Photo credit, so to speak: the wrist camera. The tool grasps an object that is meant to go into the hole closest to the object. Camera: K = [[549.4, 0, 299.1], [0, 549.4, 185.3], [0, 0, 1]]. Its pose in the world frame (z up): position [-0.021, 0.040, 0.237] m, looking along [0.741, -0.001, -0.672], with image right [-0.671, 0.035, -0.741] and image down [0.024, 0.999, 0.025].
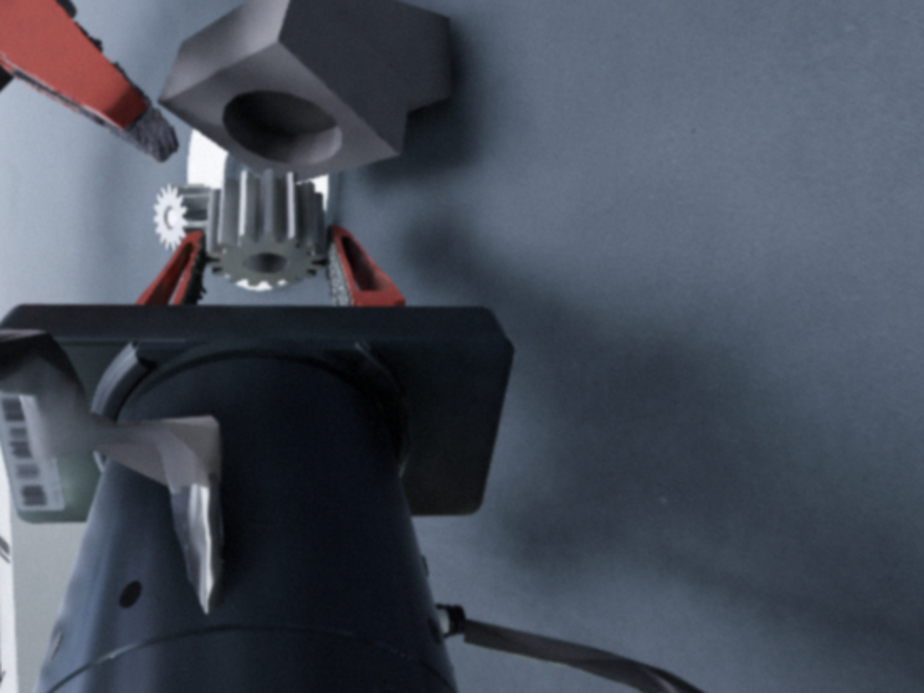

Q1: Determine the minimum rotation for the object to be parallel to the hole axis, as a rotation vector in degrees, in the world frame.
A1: [5, 7, -10]
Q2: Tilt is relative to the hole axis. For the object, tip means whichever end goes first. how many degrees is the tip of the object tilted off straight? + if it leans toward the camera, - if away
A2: -6°
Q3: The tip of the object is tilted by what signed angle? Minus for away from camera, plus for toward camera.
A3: -6°
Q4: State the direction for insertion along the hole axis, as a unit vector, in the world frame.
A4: [0.20, -0.85, -0.49]
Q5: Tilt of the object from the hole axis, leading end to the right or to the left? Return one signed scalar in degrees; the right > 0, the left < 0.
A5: -12
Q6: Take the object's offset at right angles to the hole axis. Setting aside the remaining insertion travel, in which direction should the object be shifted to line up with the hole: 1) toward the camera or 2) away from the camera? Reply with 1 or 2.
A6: 1
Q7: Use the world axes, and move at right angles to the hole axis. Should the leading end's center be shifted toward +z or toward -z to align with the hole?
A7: +z
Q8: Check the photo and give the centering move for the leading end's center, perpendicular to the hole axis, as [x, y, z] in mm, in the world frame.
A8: [-9.4, -6.4, 7.0]
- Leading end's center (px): (266, 201)
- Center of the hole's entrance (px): (281, 130)
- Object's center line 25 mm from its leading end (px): (266, 262)
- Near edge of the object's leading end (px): (274, 168)
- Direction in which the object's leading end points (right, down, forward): [-0.02, -0.83, 0.55]
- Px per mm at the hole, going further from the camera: 1.5
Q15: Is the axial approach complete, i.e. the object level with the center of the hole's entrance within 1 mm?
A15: No
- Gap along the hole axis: 23.0 mm
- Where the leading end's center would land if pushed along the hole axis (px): (280, 150)
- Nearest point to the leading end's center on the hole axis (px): (267, 183)
